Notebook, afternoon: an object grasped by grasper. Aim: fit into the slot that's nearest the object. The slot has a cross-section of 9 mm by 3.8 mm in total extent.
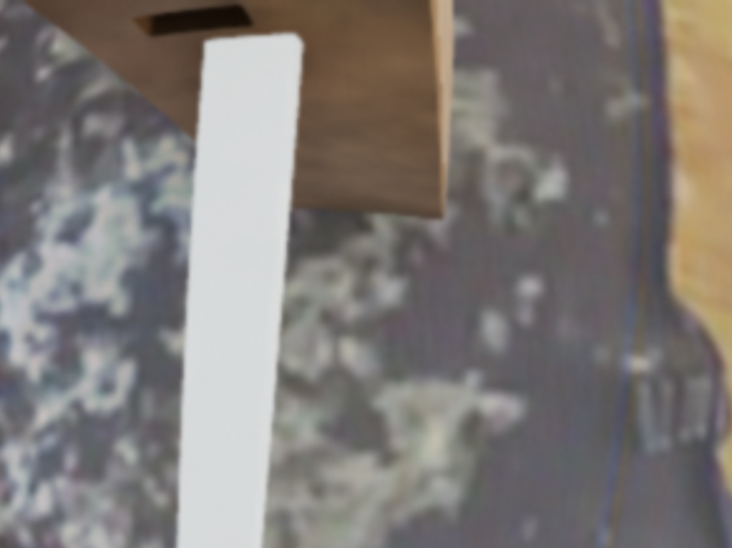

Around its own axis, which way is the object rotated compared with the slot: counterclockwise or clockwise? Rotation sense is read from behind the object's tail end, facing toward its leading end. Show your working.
Across its leading end, its midline runs from (209, 43) to (300, 37)
Matched to the slot, that would run from (207, 42) to (301, 38)
So it's rolled about 6° counterclockwise
Final answer: counterclockwise
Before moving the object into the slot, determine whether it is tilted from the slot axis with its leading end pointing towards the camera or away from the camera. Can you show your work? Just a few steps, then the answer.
If it were straight, the object would be seen about 60° from end-on
It's seen about 68° from end-on
Its tail end leans 68 - 60 = 8° away from the camera, so its leading end points towards the camera
Final answer: towards
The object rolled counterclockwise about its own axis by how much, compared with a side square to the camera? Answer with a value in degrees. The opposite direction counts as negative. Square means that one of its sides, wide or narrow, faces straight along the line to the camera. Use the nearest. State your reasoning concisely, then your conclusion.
Across its leading end, its midline runs from (209, 43) to (300, 37)
Square to the camera, that would run from (204, 37) to (302, 43)
So it's rolled about 23° counterclockwise
Final answer: 23
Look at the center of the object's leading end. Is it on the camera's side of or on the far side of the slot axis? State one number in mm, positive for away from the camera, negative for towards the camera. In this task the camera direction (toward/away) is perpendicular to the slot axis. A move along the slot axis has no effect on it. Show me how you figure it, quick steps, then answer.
Leading end at (253, 39), slot at (193, 20)
Gap along the axis ≈ 3.1 mm
Pushed straight in, it lands at (256, 10)
Its miss has a component of 14.9 px towards the camera
Scale that way ≈ 5.73 px/mm
Offset = 14.9 / 5.73 = 2.6 mm
Final answer: -2.6
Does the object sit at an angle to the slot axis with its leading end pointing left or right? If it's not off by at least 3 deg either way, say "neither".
neither
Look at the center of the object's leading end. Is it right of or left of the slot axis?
right
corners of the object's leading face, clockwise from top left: (203, 39), (295, 32), (304, 41), (214, 47)
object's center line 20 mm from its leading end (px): (236, 270)
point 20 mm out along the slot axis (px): (172, 232)
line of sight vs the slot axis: 59 deg
